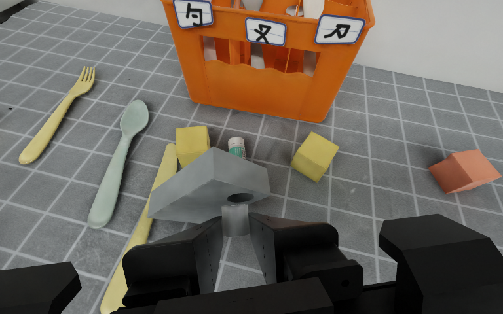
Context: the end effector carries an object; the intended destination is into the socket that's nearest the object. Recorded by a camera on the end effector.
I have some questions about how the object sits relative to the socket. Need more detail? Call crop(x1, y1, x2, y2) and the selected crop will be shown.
crop(190, 160, 290, 260)
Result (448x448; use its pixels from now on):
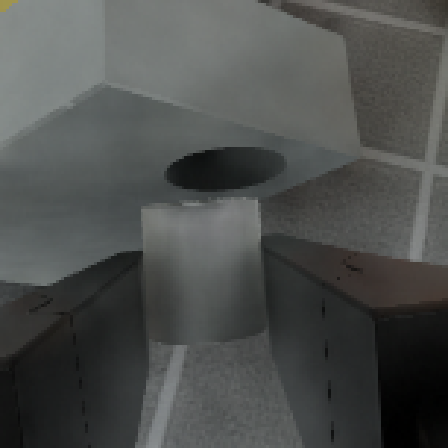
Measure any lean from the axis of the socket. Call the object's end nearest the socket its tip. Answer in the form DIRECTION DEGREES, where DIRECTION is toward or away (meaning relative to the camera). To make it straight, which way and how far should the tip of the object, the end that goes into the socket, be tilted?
away 20
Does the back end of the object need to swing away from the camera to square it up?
No
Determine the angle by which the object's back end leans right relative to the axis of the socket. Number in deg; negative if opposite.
-1
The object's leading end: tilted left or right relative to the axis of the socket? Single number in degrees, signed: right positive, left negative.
+1
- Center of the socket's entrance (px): (225, 170)
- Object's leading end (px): (199, 202)
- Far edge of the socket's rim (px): (226, 190)
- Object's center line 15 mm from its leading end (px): (204, 295)
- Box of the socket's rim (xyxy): [164, 147, 286, 190]
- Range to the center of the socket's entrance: 16.2 cm
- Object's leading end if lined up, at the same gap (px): (228, 199)
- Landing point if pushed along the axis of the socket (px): (197, 172)
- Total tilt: 20°
